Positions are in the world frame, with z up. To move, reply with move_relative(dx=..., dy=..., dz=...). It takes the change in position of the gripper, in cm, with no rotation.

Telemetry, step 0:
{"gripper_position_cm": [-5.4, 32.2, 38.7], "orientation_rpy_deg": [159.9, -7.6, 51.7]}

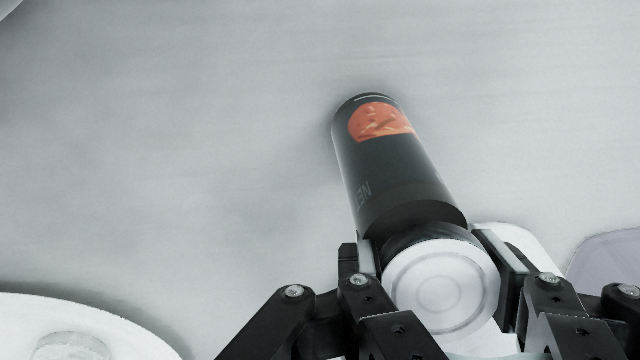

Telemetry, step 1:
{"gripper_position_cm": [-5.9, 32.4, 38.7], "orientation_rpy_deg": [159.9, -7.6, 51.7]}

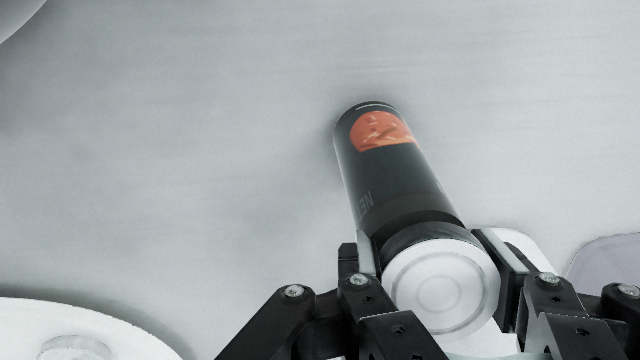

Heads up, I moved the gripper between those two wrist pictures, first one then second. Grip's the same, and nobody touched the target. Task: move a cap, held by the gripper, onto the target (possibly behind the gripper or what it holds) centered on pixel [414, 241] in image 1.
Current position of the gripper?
[-5.9, 32.4, 38.7]
